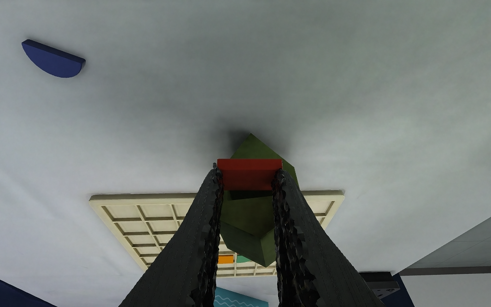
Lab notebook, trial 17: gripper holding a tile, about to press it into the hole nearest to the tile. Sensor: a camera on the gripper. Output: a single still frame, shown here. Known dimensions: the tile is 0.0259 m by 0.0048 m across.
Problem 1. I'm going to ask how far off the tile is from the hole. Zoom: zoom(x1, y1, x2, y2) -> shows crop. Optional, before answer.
zoom(200, 120, 320, 240)
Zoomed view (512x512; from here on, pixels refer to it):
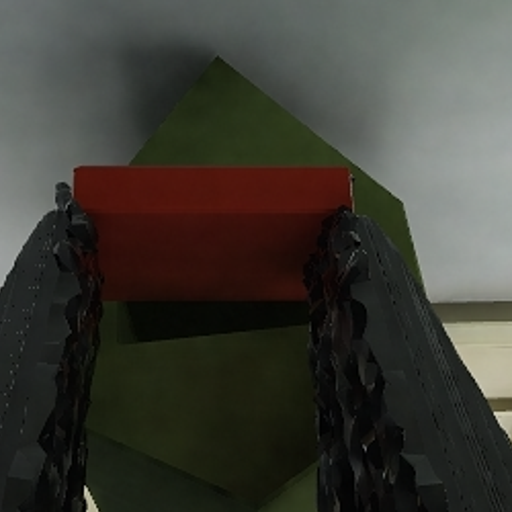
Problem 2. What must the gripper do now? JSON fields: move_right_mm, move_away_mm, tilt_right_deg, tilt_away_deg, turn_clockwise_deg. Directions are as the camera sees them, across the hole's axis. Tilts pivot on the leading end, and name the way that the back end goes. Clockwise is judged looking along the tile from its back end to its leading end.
{"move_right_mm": 3.9, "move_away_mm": 1.0, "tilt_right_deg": -7, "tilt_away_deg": 18, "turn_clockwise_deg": -2}
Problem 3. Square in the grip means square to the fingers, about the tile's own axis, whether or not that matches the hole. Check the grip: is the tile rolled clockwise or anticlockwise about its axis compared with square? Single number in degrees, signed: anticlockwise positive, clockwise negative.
2
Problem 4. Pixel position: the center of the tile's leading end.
(200, 281)
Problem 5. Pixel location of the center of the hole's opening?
(238, 300)
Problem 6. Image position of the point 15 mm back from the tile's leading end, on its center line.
(207, 232)
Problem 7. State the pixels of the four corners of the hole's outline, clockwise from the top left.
(117, 284), (356, 257), (368, 317), (116, 345)
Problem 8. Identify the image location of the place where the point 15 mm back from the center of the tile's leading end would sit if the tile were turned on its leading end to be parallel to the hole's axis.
(182, 197)
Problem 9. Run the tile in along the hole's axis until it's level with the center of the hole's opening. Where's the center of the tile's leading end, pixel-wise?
(208, 313)
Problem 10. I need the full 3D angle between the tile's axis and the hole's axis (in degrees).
19
